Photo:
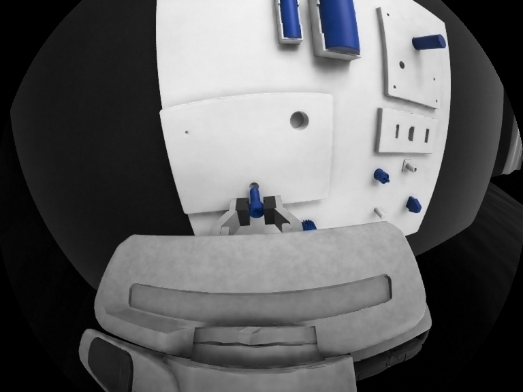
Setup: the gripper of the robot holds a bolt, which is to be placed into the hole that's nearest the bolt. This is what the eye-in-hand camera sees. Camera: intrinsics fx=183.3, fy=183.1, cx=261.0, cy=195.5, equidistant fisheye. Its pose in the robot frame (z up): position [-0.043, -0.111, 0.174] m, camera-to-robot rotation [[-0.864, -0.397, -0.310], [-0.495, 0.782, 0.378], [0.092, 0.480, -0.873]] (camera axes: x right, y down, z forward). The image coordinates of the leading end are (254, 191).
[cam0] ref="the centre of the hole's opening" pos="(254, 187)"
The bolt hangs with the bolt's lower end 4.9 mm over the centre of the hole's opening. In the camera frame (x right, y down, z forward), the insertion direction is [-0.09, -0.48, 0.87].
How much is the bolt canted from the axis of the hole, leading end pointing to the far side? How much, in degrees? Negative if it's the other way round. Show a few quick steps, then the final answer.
Leading end at (254, 191)
20 mm back along its center line: (256, 206)
If it were straight, that would be at (255, 202)
The difference has a component of 4.3 px to the far side
At about 1.03 px/mm, that's 4.3 / 1.03 = 4.2 mm
Its rear end leans asin(4.2 / 20) = 12° that way, so its leading end points to the near side
Final answer: -12

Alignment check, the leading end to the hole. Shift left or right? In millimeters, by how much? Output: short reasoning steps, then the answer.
Leading end at (254, 191), hole at (254, 187)
Gap along the axis ≈ 4.9 mm
Pushed straight in, it lands at (254, 188)
Its miss has a component of 0.2 px left
Scale that way ≈ 1.07 px/mm
Offset = 0.2 / 1.07 = 0.2 mm
Final answer: Right, 0.2 mm

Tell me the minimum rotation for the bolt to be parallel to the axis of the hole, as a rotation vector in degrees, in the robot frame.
[10, 7, 0]

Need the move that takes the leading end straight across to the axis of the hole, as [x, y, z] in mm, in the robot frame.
[0.8, -1.4, 0.0]

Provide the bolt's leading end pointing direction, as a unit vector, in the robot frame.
[0.12, -0.17, -0.98]
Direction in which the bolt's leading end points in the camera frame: [-0.10, -0.65, 0.75]
